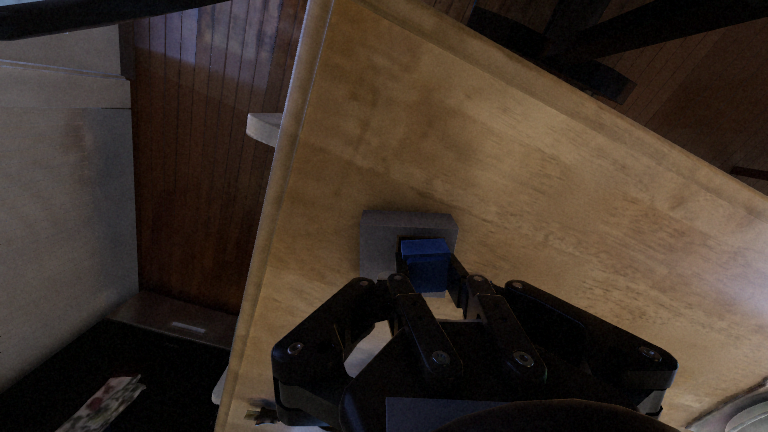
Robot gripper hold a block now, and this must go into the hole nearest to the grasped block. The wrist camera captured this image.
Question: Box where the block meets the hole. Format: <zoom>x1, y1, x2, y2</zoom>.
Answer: <zoom>350, 190, 450, 290</zoom>
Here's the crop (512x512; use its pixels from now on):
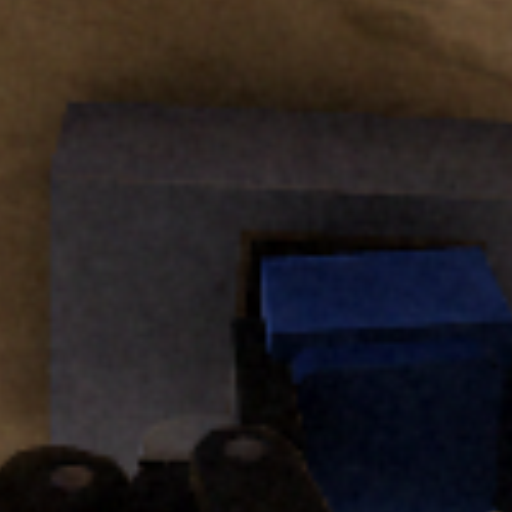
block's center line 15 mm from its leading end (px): [386, 407]
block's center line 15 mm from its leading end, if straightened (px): [385, 409]
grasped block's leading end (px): [370, 344]

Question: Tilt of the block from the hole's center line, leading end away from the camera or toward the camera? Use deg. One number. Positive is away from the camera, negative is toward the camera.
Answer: +1
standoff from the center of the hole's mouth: 6 mm

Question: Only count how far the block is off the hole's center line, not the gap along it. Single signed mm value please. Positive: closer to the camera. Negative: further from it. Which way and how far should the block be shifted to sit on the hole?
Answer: -2

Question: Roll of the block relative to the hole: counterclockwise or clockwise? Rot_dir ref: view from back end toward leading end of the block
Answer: counterclockwise

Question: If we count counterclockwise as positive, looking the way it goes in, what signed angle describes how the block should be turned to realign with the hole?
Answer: -6°
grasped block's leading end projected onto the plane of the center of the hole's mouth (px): [365, 322]

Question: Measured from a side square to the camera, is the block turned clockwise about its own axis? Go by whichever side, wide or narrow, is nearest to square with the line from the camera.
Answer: yes
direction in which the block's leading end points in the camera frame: [0.01, -0.41, 0.91]

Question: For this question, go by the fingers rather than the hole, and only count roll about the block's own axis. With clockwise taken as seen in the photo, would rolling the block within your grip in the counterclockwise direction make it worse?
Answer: Yes
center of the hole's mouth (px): [350, 336]
